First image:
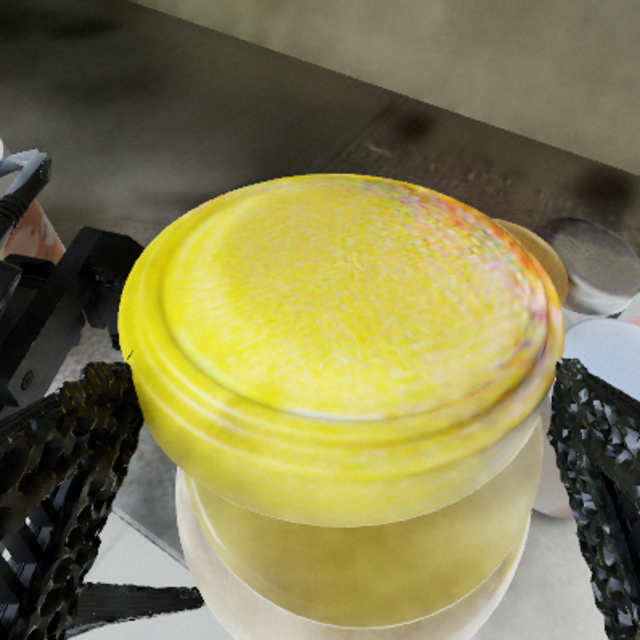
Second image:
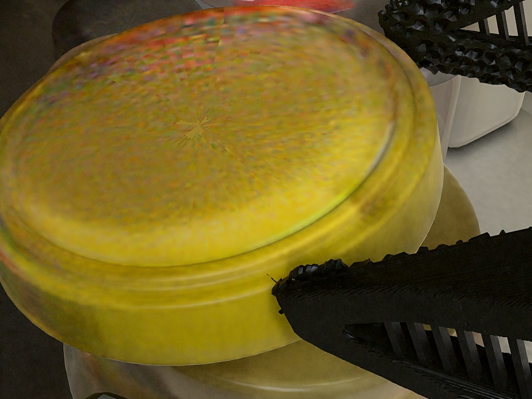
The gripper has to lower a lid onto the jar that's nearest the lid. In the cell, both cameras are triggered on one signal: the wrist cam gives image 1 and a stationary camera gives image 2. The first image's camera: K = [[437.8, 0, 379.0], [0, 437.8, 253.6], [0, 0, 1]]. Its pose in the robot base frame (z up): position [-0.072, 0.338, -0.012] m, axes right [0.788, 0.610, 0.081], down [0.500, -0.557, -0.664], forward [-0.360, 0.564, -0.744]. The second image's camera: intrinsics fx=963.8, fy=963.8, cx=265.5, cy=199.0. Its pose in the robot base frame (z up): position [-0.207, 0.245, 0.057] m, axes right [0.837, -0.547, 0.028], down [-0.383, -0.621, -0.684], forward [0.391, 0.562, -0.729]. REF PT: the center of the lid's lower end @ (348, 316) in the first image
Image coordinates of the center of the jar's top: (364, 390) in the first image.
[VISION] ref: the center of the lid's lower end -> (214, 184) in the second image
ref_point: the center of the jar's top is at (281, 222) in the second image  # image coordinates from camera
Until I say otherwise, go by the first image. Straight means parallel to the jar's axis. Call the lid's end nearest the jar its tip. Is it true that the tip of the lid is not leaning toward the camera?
No
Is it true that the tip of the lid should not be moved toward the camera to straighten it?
Yes
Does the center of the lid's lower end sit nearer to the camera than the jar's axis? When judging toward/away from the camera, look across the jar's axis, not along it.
no
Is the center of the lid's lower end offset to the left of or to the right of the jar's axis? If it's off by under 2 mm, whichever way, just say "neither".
left
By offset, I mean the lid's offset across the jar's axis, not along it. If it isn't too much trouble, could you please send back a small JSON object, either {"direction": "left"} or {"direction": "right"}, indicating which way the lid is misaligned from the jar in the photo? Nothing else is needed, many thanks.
{"direction": "left"}
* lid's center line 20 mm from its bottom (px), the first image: (352, 264)
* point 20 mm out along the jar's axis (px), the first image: (368, 358)
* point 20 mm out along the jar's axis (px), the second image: (284, 171)
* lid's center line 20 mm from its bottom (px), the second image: (199, 125)
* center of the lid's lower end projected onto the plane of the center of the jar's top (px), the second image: (215, 221)
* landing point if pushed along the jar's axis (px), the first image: (347, 340)
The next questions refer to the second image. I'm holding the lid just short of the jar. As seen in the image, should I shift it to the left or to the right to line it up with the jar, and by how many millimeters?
To the right, 18.0 mm
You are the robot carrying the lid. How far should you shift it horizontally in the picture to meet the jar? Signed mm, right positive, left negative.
+18.0 mm
